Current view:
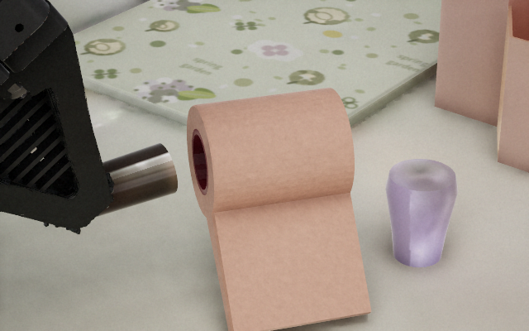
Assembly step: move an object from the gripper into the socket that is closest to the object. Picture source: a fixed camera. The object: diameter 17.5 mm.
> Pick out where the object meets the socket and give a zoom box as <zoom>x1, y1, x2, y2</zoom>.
<zoom>100, 100, 240, 240</zoom>
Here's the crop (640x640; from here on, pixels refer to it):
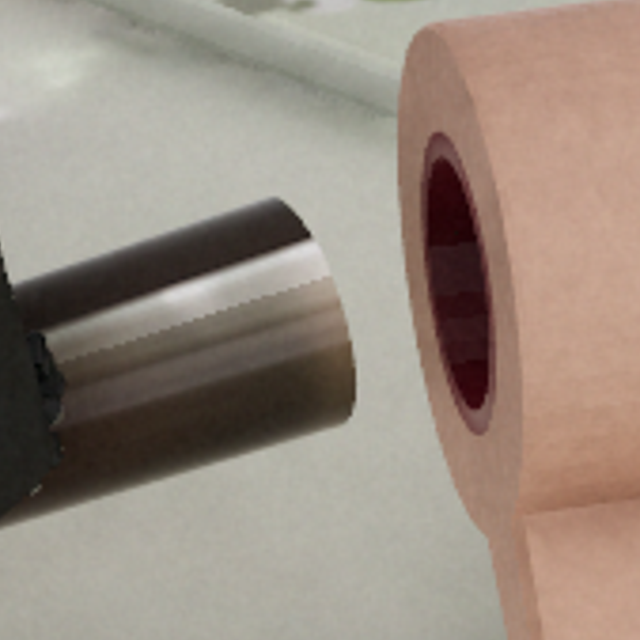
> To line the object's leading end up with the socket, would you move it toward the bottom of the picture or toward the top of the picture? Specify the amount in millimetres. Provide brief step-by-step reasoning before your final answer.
Leading end at [303, 312], socket at [458, 283]
Gap along the axis ≈ 11.6 mm
Pushed straight in, it lands at [459, 290]
Its miss has a component of 6.8 px toward the bottom of the picture
Scale that way ≈ 13.66 px/mm
Offset = 6.8 / 13.66 = 0.5 mm
Answer: up, 0.5 mm
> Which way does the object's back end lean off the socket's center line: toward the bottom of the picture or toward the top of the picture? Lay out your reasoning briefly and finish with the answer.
Leading end at [303, 312]
10 mm back along its center line: [178, 352]
If it were straight, that would be at [168, 330]
The difference has a component of 22.8 px toward the bottom of the picture
At about 13.83 px/mm, that's 22.8 / 13.83 = 1.6 mm
Its back end leans asin(1.6 / 10) = 9° that way, so its leading end points toward the top of the picture
Answer: down
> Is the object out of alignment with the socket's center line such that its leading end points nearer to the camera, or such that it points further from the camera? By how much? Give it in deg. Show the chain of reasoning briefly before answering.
If it were straight, the object would be seen about 80° from end-on
It's seen about 72° from end-on
Its back end leans 80 - 72 = 8° nearer to the camera, so its leading end points further from the camera
Answer: further, 8 degrees
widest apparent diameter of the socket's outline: 257 px
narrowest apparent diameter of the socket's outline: 52 px
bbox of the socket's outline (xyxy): [427, 156, 489, 410]
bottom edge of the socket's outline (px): [475, 411]
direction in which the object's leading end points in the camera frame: [0.88, -0.29, 0.38]
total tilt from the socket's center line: 13 degrees
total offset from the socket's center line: 0.5 mm
